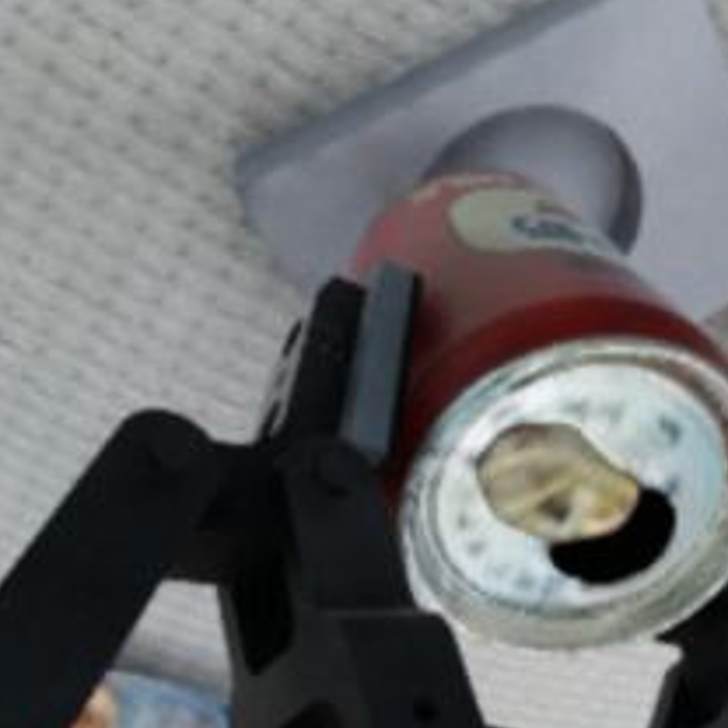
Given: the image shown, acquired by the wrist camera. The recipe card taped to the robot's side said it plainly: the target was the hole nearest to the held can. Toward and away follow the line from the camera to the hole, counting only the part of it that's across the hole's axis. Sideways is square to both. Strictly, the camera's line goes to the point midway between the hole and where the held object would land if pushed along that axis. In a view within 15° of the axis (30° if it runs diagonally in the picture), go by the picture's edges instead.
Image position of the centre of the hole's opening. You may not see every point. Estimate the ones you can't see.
(529, 219)
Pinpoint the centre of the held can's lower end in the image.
(476, 291)
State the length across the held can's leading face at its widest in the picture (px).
257 px
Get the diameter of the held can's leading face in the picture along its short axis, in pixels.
235 px
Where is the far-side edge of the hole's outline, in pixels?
(577, 305)
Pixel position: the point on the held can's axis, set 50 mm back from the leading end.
(530, 394)
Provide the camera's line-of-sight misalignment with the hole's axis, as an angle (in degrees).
30.0°
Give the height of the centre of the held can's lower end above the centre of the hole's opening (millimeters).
33 mm
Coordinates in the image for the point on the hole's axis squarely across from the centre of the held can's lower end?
(573, 283)
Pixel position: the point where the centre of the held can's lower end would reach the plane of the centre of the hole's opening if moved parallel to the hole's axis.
(443, 224)
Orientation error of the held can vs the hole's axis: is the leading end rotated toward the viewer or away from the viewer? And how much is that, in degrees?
Away, 10.1°
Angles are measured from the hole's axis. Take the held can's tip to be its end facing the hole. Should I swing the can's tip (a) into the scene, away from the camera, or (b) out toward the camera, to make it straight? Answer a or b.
b
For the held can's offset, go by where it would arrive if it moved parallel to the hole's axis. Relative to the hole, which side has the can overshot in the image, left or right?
Left
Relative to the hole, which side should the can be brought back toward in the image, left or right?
Right
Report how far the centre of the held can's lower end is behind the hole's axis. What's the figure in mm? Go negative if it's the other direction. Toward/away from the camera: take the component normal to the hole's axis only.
-10
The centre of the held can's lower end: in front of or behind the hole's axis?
In front
